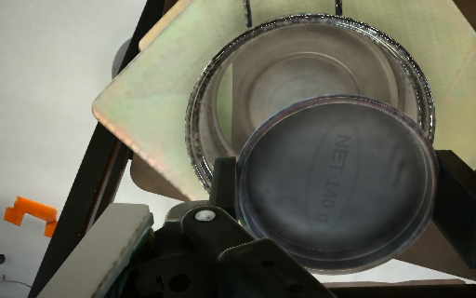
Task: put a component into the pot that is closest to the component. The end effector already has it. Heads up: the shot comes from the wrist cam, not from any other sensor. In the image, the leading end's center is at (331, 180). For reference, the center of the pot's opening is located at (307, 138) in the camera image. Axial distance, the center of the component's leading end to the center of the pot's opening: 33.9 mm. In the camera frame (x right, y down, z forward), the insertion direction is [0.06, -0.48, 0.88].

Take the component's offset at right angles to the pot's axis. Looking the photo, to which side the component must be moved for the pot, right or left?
Left
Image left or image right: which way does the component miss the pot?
Image right
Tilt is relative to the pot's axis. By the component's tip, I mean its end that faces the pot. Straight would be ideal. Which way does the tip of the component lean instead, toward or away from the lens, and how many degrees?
Away from the lens, 4°
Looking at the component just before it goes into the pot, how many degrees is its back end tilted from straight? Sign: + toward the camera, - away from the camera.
+4°
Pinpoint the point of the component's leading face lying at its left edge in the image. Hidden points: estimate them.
(247, 193)
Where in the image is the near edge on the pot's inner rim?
(286, 20)
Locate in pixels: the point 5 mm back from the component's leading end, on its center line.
(333, 187)
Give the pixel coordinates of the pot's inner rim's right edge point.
(431, 117)
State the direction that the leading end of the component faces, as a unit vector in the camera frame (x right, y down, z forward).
[0.07, -0.42, 0.91]
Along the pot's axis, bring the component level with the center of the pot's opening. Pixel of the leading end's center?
(322, 134)
